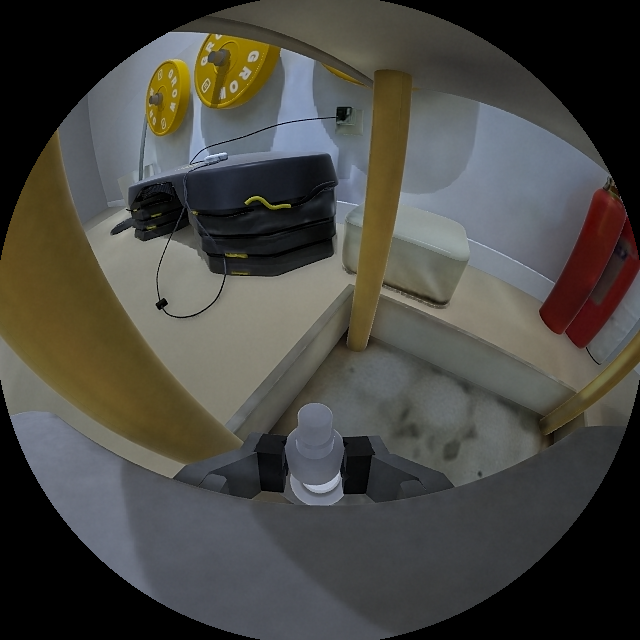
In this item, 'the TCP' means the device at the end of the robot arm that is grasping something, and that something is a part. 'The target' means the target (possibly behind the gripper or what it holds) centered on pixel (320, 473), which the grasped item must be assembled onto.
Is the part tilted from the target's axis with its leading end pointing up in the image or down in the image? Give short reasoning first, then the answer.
Leading end at (314, 462)
30 mm back along its center line: (315, 421)
If it were straight, that would be at (313, 449)
The difference has a component of 29.5 px up in the image
At about 3.08 px/mm, that's 29.5 / 3.08 = 9.6 mm
Its tail end leans asin(9.6 / 30) = 19° that way, so its leading end points down in the image
Answer: down
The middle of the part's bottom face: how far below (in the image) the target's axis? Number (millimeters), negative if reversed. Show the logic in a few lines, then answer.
Leading end at (314, 462), target at (320, 473)
Gap along the axis ≈ 3.8 mm
Pushed straight on, it lands at (314, 463)
Its miss has a component of 10.5 px up in the image
Scale that way ≈ 2.19 px/mm
Offset = 10.5 / 2.19 = 4.8 mm
Answer: -4.8
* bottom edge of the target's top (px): (320, 491)
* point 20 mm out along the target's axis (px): (321, 469)
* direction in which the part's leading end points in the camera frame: [-0.02, 0.89, 0.46]
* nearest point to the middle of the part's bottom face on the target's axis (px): (320, 473)
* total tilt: 19 deg
